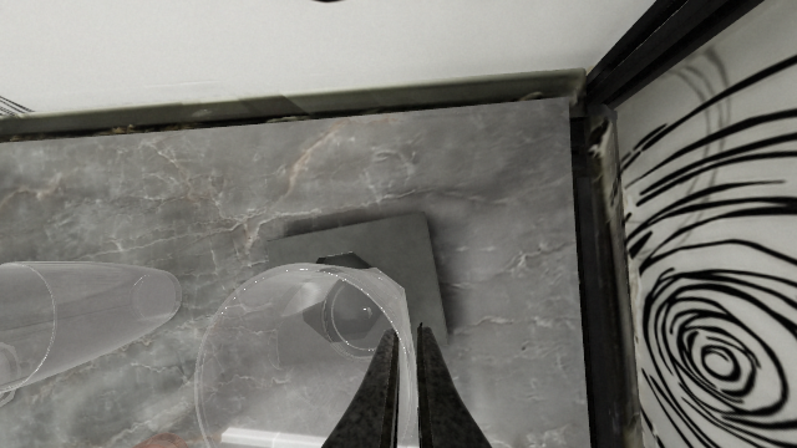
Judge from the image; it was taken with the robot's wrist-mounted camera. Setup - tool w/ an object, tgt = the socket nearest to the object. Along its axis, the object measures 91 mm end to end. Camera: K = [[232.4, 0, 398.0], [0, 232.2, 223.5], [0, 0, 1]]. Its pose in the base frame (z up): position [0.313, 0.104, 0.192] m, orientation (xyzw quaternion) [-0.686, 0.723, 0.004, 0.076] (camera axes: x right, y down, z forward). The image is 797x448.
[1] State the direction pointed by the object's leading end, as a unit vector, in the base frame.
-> [0.00, -0.01, -1.00]
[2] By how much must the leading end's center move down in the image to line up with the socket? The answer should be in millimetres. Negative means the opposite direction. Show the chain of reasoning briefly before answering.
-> Leading end at [366, 312], socket at [341, 296]
Gap along the axis ≈ 1.4 mm
Pushed straight in, it lands at [366, 311]
Its miss has a component of 14.4 px down in the image
Scale that way ≈ 1.37 px/mm
Offset = 14.4 / 1.37 = 10.5 mm
So: -10.5
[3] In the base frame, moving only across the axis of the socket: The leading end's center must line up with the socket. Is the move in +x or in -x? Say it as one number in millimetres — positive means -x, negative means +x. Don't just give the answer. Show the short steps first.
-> Move right ≈ -19.6 mm, along [-0.05, -1.00, 0.00]
Move down in the image ≈ -10.5 mm, along [-1.00, 0.05, 0.00]
x: -19.6 × -0.05 + -10.5 × -1.0 = 11.5 mm
So: -11.5
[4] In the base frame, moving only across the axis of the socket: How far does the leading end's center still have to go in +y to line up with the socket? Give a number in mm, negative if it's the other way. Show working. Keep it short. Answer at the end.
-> Move right ≈ -19.6 mm, along [-0.05, -1.00, 0.00]
Move down in the image ≈ -10.5 mm, along [-1.00, 0.05, 0.00]
y: -19.6 × -1.0 + -10.5 × 0.05 = 19.1 mm
So: 19.1
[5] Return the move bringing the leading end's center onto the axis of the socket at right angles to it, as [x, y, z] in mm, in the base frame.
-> [11.4, 19.1, 0.0]
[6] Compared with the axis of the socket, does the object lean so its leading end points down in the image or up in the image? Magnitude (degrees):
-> 0°
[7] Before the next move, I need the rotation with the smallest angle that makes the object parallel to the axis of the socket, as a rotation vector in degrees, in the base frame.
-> [0, 0, 0]
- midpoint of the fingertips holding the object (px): [407, 341]
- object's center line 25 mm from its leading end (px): [355, 323]
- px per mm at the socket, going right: 1.3
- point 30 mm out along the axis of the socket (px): [324, 306]
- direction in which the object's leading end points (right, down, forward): [0.12, 0.10, 0.99]
